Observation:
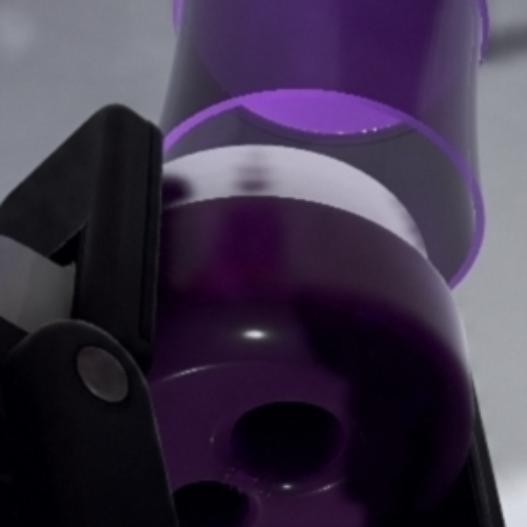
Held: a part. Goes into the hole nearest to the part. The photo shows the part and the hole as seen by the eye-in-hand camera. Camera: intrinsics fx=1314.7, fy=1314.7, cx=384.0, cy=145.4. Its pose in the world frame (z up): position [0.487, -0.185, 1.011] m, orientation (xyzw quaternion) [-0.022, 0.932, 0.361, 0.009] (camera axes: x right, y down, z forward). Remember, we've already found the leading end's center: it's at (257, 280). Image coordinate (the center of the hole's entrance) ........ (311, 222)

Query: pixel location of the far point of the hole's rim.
(296, 327)
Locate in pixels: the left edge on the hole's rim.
(146, 203)
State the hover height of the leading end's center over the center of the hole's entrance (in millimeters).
12.7
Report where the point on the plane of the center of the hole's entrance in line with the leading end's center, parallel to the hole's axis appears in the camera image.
(268, 203)
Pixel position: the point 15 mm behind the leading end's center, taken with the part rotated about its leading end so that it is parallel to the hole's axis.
(243, 384)
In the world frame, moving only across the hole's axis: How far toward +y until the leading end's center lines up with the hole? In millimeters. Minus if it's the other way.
3.1
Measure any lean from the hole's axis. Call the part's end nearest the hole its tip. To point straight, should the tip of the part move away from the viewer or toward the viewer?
toward
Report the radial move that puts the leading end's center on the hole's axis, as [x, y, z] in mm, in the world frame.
[-5.3, 3.1, 0.0]
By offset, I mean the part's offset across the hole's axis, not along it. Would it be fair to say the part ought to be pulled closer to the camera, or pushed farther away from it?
pushed
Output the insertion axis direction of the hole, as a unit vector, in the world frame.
[0.00, 0.00, -1.00]
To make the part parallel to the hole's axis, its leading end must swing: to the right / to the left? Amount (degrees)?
5° right
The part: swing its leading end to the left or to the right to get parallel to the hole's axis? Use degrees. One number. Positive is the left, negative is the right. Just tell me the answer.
-5
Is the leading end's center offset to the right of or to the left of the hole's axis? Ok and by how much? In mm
5.5 mm left
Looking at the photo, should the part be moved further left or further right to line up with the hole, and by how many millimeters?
Further right, 5.5 mm
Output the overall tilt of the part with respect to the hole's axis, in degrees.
7
